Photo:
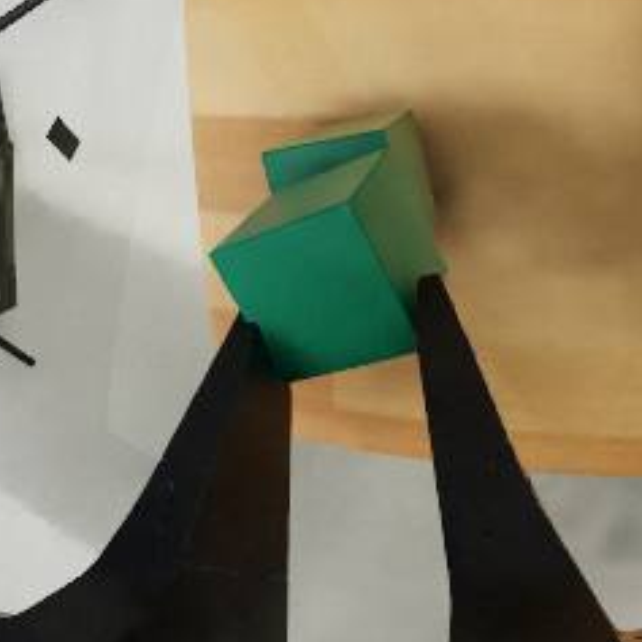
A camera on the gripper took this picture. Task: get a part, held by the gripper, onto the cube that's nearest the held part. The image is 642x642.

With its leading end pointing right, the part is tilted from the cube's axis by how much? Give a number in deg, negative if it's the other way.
-1.9
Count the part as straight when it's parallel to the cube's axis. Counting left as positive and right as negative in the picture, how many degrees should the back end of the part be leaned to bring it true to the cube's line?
1.9°
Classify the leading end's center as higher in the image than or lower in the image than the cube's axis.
lower
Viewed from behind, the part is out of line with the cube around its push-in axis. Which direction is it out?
Counterclockwise
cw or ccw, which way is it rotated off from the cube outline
ccw
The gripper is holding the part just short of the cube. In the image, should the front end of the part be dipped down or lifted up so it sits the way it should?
down
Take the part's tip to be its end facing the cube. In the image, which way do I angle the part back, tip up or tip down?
Tip down
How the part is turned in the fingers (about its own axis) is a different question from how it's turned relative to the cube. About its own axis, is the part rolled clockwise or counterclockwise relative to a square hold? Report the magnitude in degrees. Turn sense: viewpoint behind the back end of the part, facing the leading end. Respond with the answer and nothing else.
counterclockwise, 10.8°
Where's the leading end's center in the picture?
(358, 232)
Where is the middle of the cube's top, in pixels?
(334, 207)
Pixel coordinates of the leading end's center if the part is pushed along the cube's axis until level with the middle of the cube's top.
(364, 225)
